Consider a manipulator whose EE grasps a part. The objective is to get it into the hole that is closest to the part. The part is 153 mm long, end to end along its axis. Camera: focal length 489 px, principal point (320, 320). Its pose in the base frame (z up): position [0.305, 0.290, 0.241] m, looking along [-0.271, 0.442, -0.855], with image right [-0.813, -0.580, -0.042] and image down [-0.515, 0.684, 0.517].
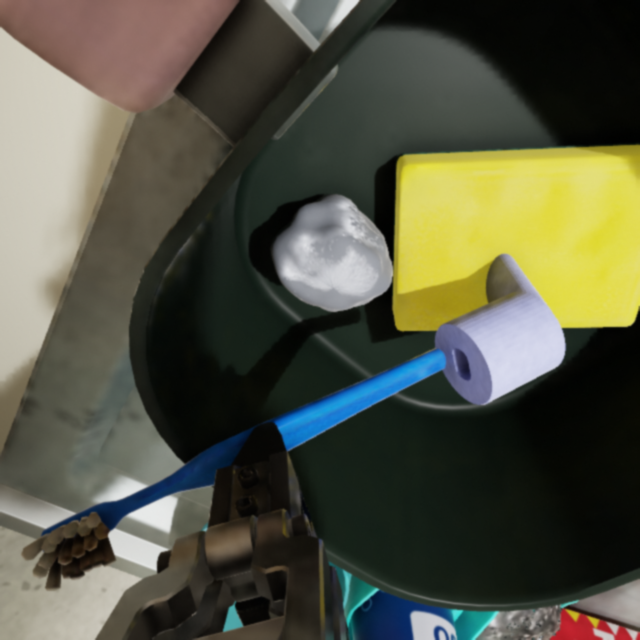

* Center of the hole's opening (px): (461, 364)
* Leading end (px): (443, 356)
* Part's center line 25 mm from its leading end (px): (389, 382)
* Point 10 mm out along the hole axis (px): (440, 374)
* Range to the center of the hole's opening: 19.6 cm
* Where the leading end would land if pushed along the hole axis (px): (448, 354)
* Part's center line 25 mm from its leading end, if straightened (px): (389, 382)
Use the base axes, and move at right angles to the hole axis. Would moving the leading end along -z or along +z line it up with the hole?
+z
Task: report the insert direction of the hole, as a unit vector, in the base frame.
[-0.61, -0.64, -0.47]
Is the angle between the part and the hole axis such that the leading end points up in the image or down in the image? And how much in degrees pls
1 deg up
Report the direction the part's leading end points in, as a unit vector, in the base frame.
[-0.61, -0.63, -0.48]
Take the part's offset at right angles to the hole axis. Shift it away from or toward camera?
Toward
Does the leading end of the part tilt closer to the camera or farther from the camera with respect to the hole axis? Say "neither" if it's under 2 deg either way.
neither
